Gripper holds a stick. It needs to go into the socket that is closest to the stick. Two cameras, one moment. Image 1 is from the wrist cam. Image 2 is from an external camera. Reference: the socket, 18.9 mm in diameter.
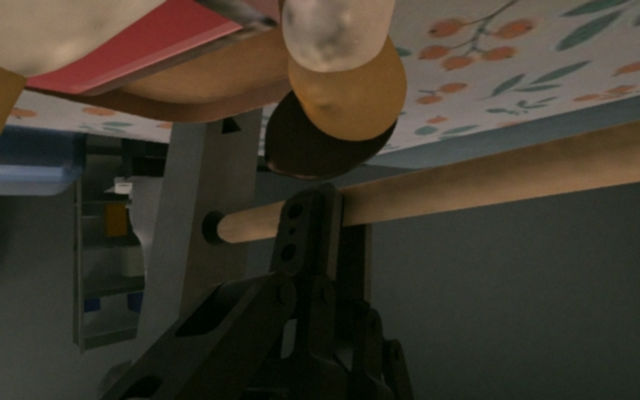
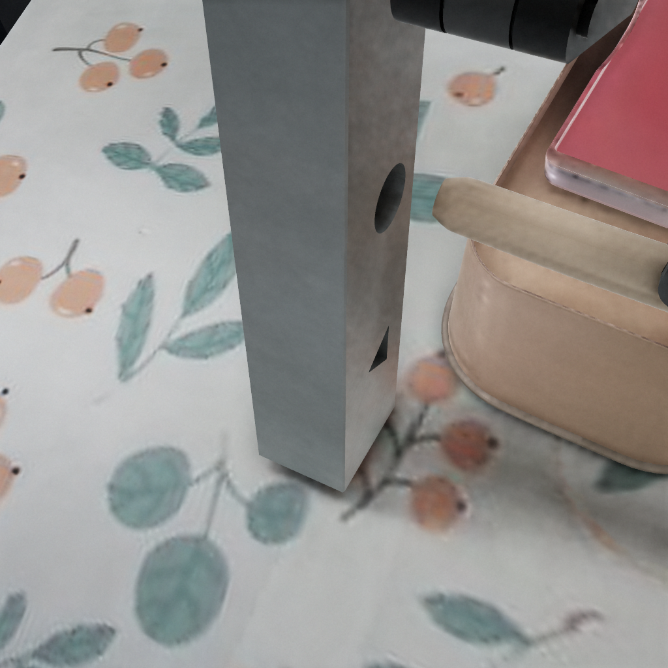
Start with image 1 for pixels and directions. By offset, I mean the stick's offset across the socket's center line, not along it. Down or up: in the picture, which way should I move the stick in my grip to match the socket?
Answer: up

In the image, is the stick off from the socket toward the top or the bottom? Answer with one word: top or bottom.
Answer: bottom

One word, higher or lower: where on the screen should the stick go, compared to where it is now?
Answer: higher

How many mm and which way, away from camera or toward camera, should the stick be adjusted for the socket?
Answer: 4.3 mm away from the camera.

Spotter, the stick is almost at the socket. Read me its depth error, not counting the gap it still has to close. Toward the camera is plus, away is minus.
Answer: +4.3 mm

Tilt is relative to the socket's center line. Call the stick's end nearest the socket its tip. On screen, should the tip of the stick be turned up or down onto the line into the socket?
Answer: up

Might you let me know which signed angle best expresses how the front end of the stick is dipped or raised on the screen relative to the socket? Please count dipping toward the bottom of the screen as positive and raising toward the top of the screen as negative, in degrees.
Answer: +5°
